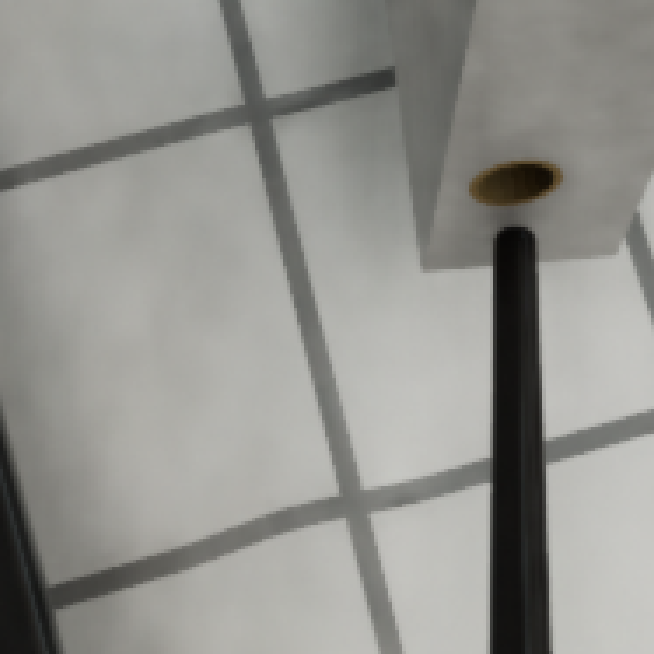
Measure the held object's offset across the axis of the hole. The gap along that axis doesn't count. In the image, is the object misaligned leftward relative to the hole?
Yes

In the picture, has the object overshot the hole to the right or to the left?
It has overshot to the left.

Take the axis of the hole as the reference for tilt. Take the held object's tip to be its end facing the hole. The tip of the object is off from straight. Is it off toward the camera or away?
away

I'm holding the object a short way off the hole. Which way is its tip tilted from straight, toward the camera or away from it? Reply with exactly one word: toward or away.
away

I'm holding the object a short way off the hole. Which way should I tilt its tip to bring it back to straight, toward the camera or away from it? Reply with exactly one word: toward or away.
toward

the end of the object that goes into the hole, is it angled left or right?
right

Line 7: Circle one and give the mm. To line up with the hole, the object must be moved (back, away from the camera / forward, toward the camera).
Forward, toward the camera, 9 mm
